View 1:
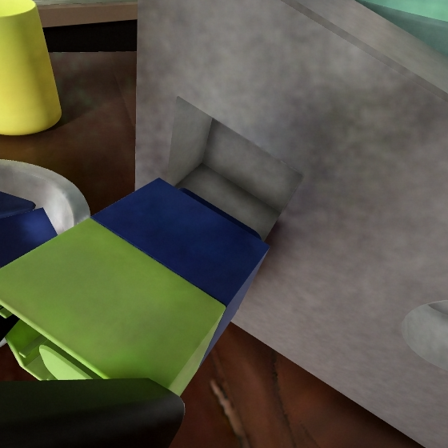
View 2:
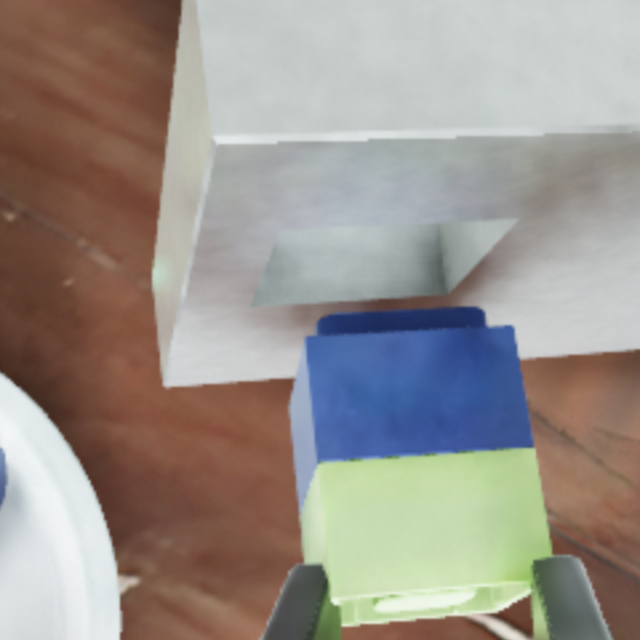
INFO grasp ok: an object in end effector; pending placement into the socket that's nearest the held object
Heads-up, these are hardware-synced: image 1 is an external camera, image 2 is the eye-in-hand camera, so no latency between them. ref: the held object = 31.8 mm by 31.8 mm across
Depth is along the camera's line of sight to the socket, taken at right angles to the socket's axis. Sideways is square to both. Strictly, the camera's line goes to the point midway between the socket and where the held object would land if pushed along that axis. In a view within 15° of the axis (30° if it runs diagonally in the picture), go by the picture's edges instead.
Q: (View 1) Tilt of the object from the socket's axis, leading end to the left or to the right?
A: right
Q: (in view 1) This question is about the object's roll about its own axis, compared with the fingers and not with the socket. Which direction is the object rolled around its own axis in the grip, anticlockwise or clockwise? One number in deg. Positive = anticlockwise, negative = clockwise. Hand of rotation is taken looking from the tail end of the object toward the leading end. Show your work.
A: Across its leading end, its midline runs from [172, 218] to [250, 267]
Square in the fingers, that would run from [171, 226] to [253, 260]
So it's rolled about 14° clockwise
Answer: -14
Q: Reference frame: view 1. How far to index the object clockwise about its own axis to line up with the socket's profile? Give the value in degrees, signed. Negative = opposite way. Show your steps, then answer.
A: Across its leading end, its midline runs from [172, 218] to [250, 267]
Matched to the socket, that would run from [172, 216] to [249, 269]
So it's rolled about 4° anticlockwise
Answer: 4
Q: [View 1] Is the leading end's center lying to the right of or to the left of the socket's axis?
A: right
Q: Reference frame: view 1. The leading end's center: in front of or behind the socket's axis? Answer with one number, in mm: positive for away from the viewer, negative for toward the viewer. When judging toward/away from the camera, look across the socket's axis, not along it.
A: 11.8
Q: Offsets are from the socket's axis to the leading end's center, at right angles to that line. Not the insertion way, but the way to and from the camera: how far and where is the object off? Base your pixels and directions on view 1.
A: 11.8 mm too far from the camera
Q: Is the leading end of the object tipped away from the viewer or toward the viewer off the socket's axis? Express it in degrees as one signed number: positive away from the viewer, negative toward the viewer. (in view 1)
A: 6
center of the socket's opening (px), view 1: [223, 185]
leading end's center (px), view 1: [210, 242]
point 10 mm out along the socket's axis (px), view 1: [201, 207]
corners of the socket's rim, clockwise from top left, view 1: [176, 95], [304, 174], [257, 252], [164, 193]
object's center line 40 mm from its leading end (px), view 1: [85, 368]
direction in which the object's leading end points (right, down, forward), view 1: [0.40, -0.51, 0.76]
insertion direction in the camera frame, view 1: [0.41, -0.61, 0.68]
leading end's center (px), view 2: [390, 341]
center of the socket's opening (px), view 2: [374, 266]
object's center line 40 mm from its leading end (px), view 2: [422, 586]
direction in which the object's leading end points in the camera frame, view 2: [-0.11, -0.94, 0.31]
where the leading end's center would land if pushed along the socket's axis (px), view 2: [383, 292]
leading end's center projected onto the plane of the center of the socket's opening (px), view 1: [226, 224]
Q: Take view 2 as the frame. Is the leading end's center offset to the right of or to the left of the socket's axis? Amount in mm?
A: right, 0.8 mm
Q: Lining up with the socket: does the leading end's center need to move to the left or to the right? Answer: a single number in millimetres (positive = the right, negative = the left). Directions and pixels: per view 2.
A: -0.8
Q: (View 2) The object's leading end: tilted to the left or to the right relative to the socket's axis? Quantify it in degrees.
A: right, 1 degree
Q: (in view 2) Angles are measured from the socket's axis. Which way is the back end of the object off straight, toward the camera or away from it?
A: Toward the camera, by 7°.
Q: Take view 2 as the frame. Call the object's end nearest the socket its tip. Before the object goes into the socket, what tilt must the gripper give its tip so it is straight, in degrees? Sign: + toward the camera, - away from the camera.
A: +7°
